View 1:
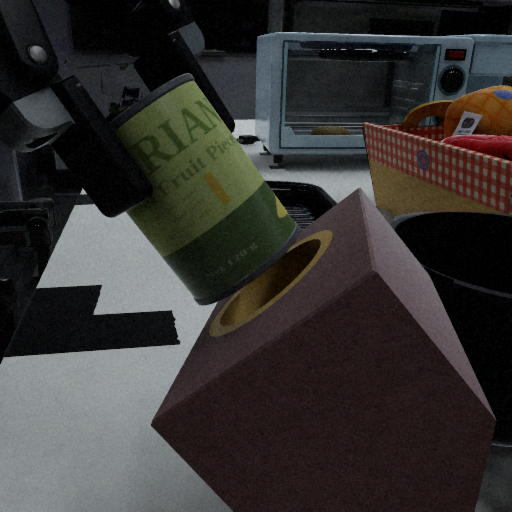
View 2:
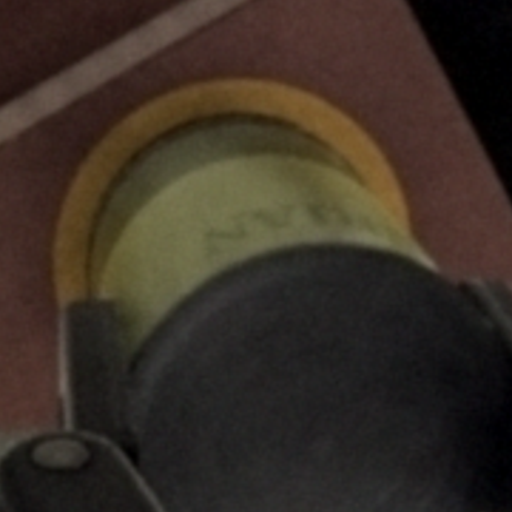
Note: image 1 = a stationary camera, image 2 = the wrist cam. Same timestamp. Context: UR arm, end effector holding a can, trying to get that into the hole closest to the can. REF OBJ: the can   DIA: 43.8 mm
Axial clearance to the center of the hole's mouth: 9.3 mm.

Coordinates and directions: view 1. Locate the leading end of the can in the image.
[248, 264]
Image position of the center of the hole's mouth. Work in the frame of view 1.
[269, 281]
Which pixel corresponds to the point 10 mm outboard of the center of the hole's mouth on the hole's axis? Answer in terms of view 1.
[250, 259]
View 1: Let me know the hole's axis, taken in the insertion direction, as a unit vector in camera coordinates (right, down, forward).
[0.64, 0.75, 0.16]
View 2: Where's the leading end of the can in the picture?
[237, 265]
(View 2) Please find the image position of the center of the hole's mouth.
[235, 260]
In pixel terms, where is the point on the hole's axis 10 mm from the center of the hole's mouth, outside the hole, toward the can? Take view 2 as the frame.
[245, 275]
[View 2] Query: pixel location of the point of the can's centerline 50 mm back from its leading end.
[300, 402]
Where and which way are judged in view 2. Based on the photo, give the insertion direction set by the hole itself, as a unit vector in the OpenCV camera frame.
[-0.01, -0.14, 0.99]
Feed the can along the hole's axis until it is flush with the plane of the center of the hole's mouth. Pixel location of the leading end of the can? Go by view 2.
[228, 251]
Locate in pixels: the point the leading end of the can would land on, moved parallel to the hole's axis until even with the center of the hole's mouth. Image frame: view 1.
[265, 284]
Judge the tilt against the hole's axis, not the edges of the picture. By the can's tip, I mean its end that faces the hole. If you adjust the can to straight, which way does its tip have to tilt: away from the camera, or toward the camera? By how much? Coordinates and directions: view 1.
Toward the camera, 4.1 degrees
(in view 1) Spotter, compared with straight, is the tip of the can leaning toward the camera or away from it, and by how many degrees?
Away from the camera, 4.1°
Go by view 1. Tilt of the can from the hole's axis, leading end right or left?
Left
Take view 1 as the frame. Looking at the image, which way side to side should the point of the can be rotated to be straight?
Right
